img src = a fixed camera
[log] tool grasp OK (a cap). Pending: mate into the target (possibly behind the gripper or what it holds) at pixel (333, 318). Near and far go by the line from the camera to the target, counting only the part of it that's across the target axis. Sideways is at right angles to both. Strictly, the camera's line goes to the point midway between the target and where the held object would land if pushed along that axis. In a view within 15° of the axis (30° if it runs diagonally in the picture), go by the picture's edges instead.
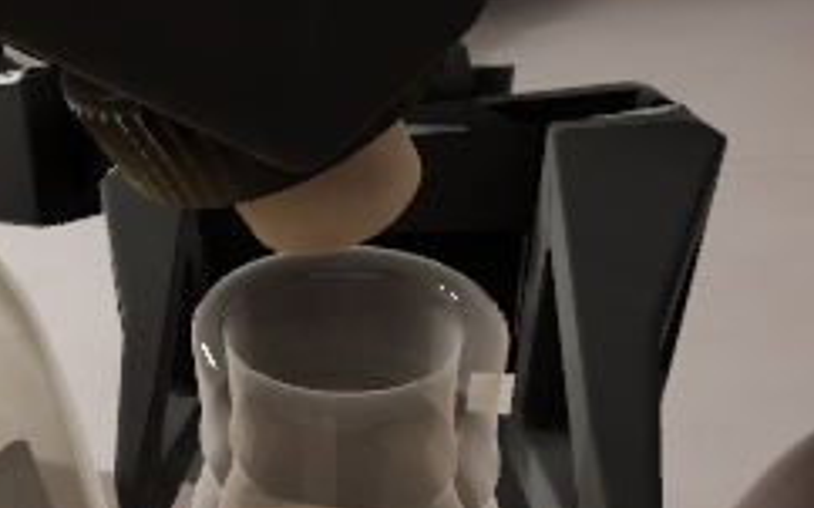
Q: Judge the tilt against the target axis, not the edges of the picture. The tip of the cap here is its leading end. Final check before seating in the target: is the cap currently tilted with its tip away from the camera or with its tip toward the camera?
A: It is tilted with its tip 15.7° away from the camera.
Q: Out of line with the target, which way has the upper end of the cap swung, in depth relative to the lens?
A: Toward the lens
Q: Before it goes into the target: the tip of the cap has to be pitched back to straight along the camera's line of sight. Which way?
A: Toward the lens
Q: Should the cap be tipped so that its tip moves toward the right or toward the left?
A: Its tip should move toward the left.
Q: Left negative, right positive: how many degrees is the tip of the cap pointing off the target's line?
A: 18.7°
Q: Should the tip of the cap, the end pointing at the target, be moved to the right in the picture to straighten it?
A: No
